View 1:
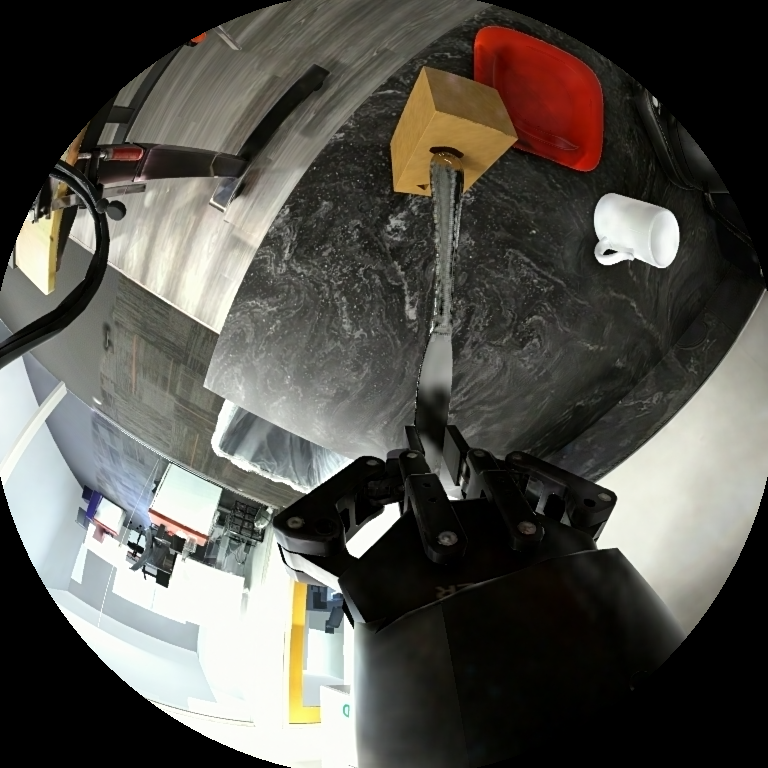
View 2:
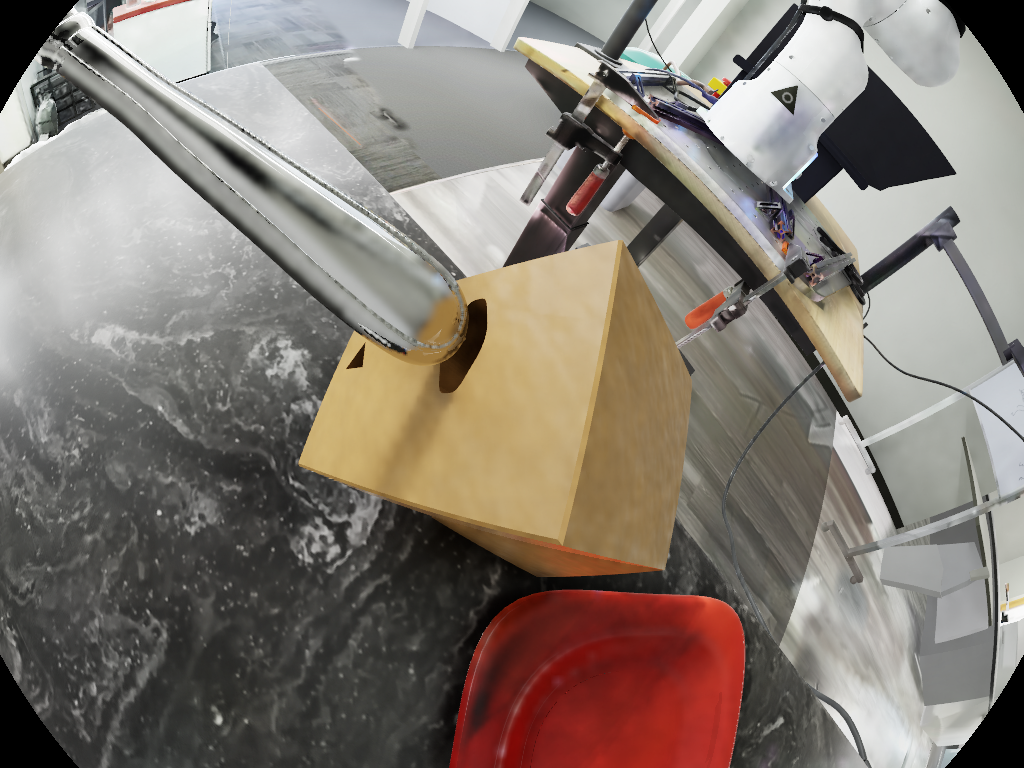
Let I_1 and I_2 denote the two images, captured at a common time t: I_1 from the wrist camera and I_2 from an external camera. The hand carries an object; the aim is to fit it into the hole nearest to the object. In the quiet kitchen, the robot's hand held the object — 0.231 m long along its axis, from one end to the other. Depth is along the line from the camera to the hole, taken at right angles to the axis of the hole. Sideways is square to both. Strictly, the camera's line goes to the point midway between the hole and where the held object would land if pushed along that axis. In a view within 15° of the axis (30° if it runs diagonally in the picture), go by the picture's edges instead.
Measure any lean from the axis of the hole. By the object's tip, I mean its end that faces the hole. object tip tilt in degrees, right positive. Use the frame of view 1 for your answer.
7
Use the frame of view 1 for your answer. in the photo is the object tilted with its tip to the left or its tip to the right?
right
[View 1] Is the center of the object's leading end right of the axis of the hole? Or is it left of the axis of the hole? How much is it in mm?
left, 0.1 mm
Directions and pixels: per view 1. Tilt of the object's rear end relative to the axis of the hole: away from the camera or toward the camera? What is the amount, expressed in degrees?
away, 6°
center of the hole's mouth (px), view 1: [446, 152]
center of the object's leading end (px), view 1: [446, 153]
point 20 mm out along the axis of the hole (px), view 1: [451, 174]
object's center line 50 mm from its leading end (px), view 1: [446, 220]
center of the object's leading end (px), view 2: [460, 340]
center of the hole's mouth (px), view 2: [463, 343]
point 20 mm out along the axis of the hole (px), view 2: [391, 285]
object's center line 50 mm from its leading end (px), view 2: [255, 184]
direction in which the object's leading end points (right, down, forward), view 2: [0.66, 0.50, 0.57]
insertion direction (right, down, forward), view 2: [0.56, 0.45, 0.69]
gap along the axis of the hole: 0.8 mm
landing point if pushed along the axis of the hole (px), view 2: [463, 342]
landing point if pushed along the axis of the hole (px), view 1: [446, 152]
